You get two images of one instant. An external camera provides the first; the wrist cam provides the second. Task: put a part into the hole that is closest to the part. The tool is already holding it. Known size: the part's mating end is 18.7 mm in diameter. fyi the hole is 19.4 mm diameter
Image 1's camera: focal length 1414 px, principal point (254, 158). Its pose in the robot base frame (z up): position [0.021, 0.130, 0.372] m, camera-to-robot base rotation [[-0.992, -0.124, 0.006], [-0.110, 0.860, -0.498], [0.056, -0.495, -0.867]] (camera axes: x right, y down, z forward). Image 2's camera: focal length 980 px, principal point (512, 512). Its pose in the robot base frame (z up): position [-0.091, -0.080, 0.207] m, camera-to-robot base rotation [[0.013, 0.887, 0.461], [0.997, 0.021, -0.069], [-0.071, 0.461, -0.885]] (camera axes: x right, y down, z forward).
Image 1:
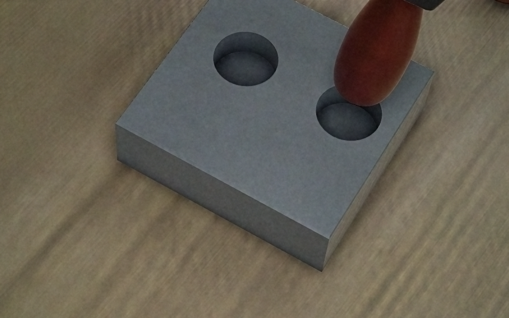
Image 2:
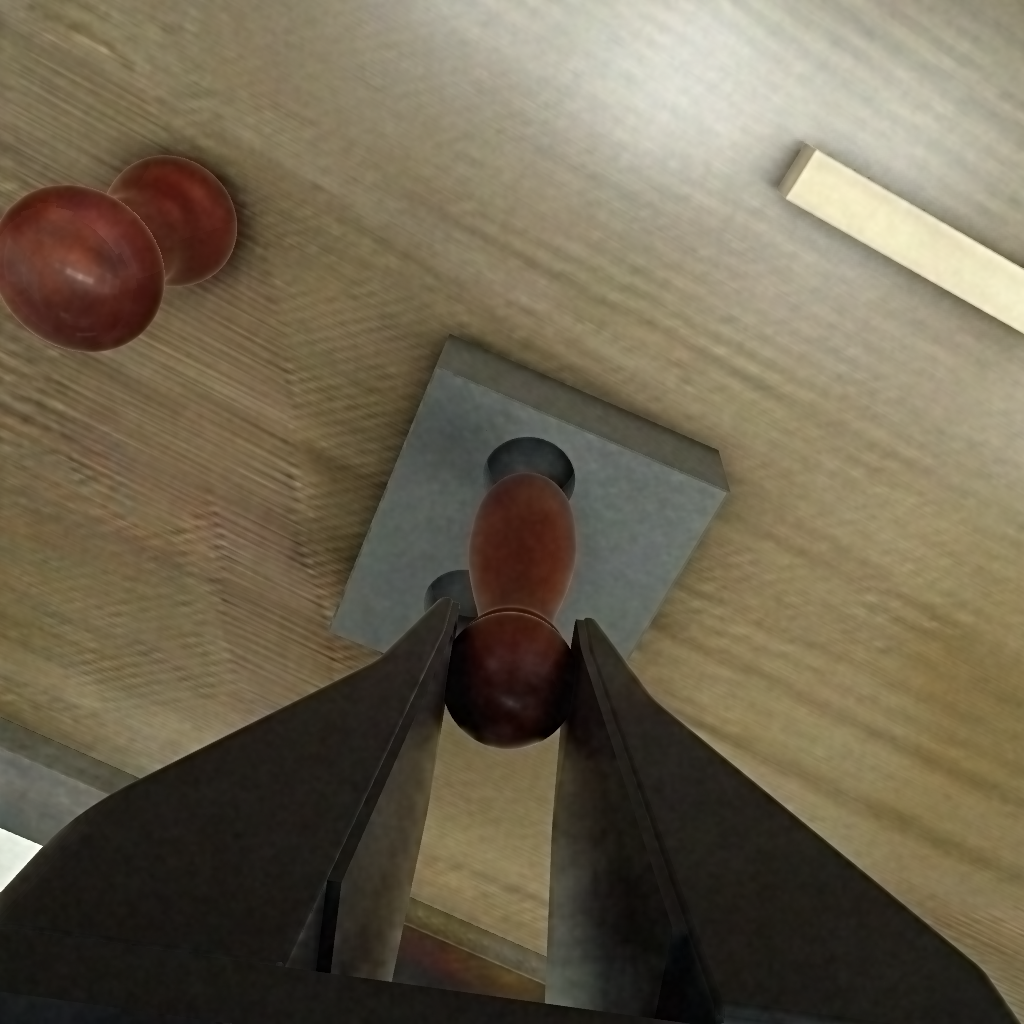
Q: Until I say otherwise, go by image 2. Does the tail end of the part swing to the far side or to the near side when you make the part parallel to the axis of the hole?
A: Far side
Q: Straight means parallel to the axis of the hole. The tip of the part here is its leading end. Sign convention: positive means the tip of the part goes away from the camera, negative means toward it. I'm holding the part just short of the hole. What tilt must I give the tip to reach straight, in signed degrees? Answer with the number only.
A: -7
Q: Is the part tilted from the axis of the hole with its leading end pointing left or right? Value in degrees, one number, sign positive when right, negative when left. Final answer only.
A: 0
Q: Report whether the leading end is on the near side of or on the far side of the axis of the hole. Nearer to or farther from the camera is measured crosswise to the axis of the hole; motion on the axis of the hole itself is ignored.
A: Near side
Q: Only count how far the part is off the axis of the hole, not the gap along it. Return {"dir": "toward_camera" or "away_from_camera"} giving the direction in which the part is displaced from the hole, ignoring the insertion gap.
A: {"dir": "toward_camera"}
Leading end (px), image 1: (361, 81)
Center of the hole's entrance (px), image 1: (348, 112)
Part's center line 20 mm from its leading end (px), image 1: (379, 44)
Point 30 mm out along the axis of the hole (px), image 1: (361, 54)
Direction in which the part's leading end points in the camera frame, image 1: [-0.18, 0.46, 0.87]
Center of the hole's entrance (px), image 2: (528, 479)
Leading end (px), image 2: (526, 511)
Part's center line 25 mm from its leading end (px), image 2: (521, 562)
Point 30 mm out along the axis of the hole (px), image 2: (519, 550)
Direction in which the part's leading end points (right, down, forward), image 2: [0.05, -0.34, 0.94]
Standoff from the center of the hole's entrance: 17.5 mm
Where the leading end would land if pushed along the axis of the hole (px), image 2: (531, 473)
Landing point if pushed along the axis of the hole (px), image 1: (354, 114)
